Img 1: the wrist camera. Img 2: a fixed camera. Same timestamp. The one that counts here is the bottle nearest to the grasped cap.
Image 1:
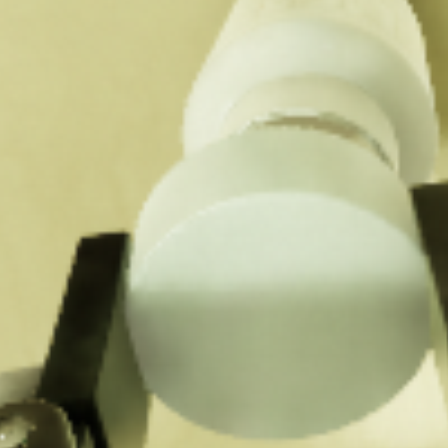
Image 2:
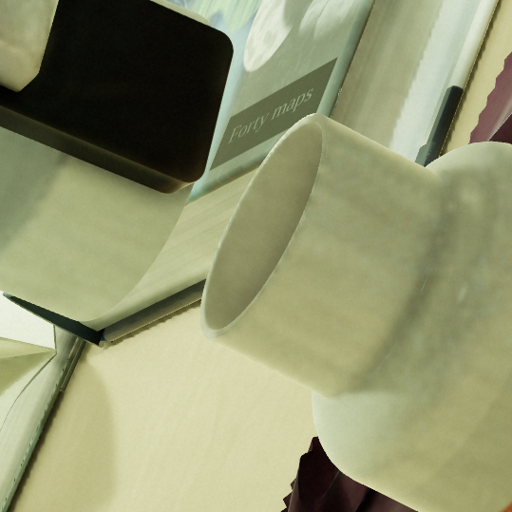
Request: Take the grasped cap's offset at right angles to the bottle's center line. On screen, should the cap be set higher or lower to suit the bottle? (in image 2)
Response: higher

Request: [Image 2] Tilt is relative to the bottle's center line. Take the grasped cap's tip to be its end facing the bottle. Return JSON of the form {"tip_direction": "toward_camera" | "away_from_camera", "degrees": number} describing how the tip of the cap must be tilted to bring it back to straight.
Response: {"tip_direction": "toward_camera", "degrees": 8}

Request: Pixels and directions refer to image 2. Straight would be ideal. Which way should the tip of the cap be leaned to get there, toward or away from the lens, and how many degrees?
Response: Toward the lens, 8°

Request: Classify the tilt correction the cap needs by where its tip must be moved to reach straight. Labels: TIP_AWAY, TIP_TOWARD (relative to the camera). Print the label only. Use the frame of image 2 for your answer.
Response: TIP_TOWARD

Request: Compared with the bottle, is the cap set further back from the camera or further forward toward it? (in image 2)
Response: Further back

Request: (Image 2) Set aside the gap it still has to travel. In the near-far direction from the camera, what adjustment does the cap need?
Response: Move it nearer the camera.

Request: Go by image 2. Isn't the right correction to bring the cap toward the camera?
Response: Yes

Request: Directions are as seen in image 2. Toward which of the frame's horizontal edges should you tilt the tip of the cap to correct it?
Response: Toward the bottom edge

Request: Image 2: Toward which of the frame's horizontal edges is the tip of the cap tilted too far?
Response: Toward the top edge

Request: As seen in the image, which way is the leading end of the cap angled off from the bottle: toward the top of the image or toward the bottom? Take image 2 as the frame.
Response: top
